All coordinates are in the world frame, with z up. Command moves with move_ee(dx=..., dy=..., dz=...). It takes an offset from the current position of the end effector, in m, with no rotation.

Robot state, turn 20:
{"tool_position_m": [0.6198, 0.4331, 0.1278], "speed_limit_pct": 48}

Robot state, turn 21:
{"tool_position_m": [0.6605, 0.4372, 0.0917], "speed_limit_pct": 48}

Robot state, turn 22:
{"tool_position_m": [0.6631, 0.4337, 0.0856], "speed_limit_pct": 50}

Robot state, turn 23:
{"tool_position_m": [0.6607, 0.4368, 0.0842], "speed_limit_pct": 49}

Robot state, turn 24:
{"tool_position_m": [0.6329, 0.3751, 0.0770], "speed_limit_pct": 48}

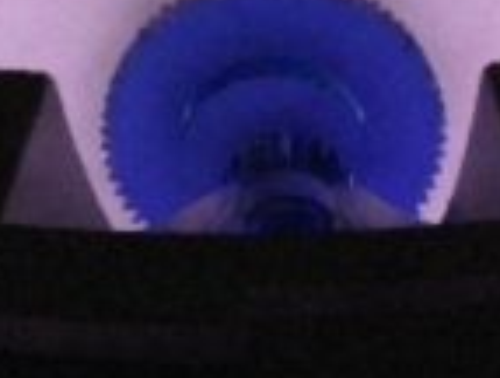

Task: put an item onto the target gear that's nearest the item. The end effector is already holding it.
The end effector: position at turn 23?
[0.6607, 0.4368, 0.0842]
